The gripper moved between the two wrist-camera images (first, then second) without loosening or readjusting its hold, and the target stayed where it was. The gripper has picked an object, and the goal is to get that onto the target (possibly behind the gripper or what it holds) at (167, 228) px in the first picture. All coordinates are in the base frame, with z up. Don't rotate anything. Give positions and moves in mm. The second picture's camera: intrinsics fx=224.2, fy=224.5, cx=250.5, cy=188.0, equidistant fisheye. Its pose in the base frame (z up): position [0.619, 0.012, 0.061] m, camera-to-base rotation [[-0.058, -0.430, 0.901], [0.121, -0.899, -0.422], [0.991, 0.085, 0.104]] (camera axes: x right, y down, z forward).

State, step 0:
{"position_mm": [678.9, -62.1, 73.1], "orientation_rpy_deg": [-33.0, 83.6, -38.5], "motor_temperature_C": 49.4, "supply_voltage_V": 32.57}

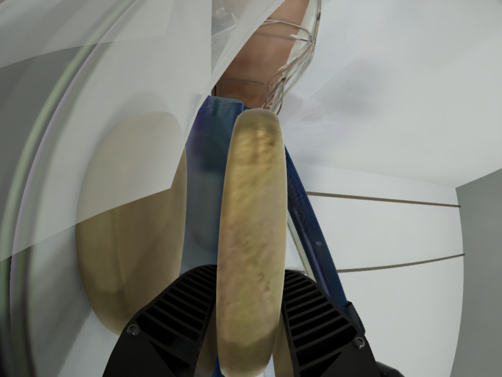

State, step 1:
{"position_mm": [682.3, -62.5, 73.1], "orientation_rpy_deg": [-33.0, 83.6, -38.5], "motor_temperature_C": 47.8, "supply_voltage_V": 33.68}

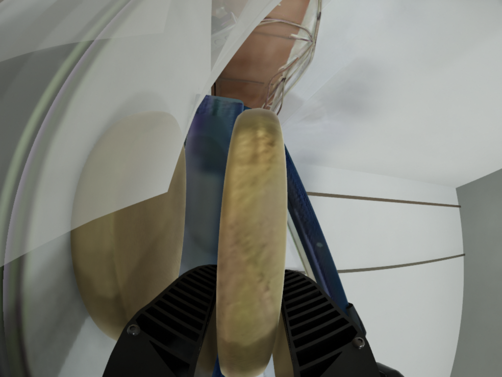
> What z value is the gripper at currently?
73.1
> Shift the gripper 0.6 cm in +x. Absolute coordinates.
[688.3, -62.5, 73.1]
